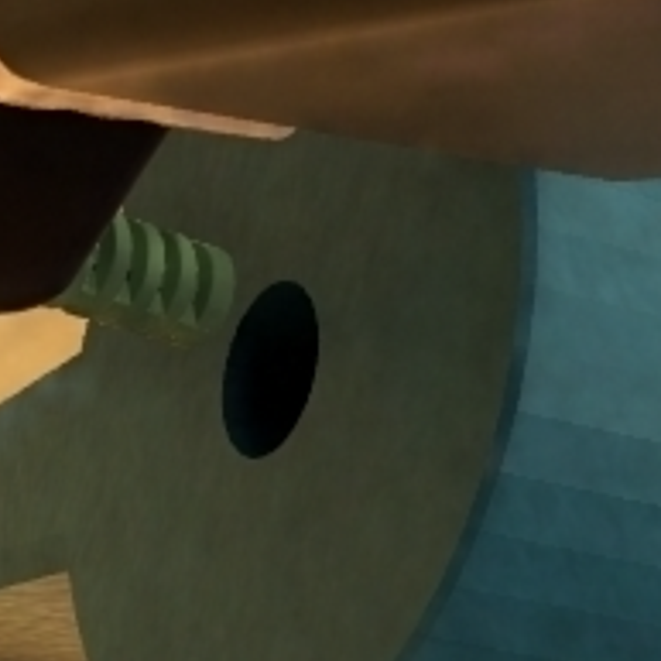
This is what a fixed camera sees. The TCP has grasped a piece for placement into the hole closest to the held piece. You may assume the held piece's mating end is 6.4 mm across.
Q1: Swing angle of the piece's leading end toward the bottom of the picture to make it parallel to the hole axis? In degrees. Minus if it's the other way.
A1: -4
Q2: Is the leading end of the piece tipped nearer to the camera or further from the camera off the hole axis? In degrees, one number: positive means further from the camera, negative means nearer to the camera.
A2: 5
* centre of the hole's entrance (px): (269, 369)
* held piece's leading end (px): (203, 299)
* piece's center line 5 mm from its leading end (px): (129, 275)
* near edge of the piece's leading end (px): (232, 305)
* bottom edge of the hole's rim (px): (247, 458)
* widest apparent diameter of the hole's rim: 182 px
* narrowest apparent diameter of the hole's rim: 89 px
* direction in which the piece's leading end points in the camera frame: [0.85, 0.19, 0.50]
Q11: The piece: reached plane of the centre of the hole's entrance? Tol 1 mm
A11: no
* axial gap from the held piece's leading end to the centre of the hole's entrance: 5 mm
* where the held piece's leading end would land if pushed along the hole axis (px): (283, 317)
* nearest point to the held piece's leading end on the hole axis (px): (189, 352)
